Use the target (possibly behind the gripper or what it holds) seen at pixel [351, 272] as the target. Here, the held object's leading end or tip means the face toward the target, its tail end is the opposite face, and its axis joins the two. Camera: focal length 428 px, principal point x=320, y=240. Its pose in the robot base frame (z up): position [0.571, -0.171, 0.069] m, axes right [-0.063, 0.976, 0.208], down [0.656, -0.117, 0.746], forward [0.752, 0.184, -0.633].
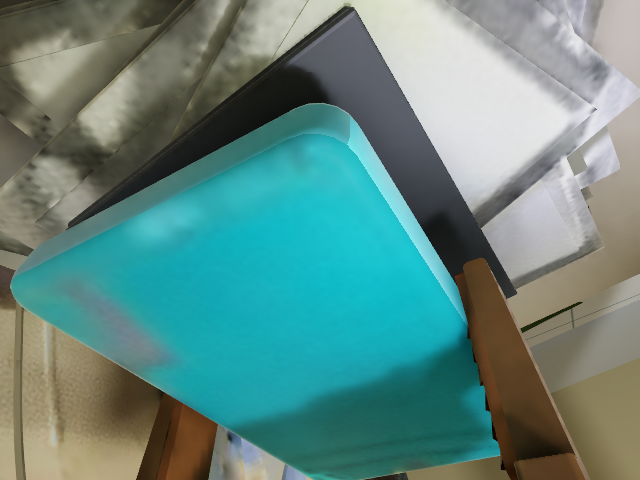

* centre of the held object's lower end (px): x=323, y=340
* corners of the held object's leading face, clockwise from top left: x=29, y=249, x=322, y=63, x=537, y=406, x=323, y=449
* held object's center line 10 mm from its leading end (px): x=321, y=379
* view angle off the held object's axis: 56°
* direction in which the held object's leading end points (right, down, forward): [0.05, -0.68, 0.73]
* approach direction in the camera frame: [-0.21, -0.75, 0.63]
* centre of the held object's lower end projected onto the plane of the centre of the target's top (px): x=309, y=280
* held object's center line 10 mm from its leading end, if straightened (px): x=333, y=381
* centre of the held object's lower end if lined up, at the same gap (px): x=370, y=331
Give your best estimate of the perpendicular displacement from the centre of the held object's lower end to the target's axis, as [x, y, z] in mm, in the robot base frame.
[-0.7, 11.4, 0.0]
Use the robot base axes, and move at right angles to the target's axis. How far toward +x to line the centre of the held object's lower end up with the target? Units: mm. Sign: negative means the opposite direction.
-1
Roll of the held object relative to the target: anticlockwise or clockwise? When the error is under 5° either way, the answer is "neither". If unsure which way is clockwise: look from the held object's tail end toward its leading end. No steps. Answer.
neither
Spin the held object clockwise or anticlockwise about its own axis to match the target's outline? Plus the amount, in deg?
1° anticlockwise
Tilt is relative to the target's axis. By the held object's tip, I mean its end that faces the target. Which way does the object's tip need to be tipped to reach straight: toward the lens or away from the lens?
Toward the lens, by 10°.
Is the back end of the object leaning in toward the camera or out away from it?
toward
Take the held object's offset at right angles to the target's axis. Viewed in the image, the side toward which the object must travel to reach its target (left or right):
Right
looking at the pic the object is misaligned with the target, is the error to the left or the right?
to the left
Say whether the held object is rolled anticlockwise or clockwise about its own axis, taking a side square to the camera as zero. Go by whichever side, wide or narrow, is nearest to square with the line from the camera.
anticlockwise
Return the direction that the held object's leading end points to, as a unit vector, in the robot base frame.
[0.10, 0.27, -0.96]
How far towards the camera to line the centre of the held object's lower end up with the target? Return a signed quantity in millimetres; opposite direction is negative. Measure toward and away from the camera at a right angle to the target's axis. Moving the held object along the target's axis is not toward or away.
-2
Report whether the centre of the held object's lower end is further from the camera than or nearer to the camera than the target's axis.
nearer
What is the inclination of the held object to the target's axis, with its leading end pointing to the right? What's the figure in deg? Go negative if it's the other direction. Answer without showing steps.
+14
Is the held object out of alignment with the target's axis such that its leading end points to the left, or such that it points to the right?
right
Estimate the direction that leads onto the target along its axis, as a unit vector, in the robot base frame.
[0.00, 0.00, -1.00]
